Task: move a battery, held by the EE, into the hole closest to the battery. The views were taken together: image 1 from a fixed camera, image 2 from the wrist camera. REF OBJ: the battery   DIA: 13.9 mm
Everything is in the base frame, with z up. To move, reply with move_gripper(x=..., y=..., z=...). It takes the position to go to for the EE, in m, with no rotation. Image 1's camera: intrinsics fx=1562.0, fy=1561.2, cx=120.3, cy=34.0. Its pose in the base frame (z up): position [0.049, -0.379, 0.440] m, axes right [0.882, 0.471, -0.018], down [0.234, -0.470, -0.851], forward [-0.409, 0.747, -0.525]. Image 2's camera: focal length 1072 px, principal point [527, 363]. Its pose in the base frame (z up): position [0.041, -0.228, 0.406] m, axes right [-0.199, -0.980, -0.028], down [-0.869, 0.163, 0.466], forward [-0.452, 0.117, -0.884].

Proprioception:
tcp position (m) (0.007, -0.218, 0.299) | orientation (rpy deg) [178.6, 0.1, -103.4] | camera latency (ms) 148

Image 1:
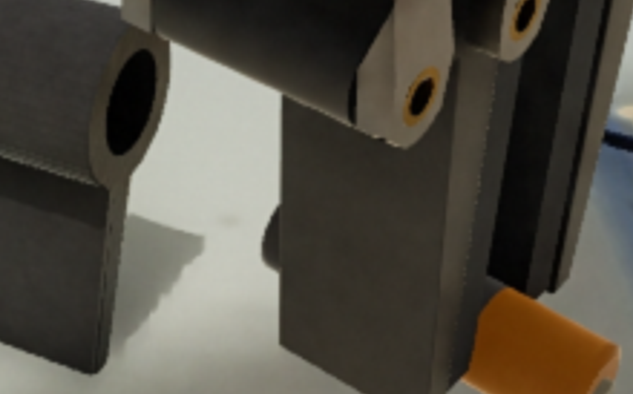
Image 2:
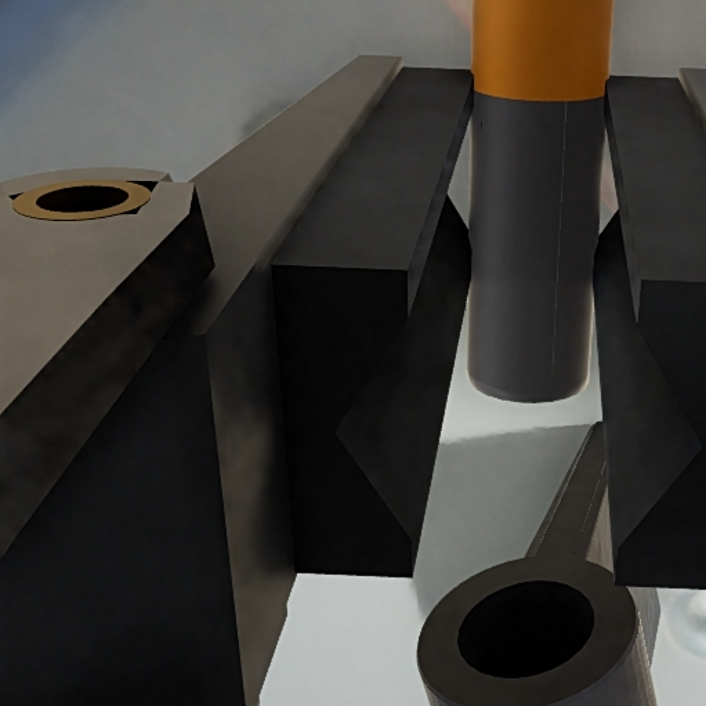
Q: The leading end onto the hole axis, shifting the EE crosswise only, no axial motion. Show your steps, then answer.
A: Now at (0.007, -0.218, 0.299)
Move by (0.000, 0.006, 0.009)
x: 0.007 + 0.000 = 0.007
y: -0.218 + 0.006 = -0.212
z: 0.299 + 0.009 = 0.308
=> move_gripper(x=0.007, y=-0.212, z=0.308)
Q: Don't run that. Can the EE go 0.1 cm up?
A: move_gripper(x=0.007, y=-0.218, z=0.300)
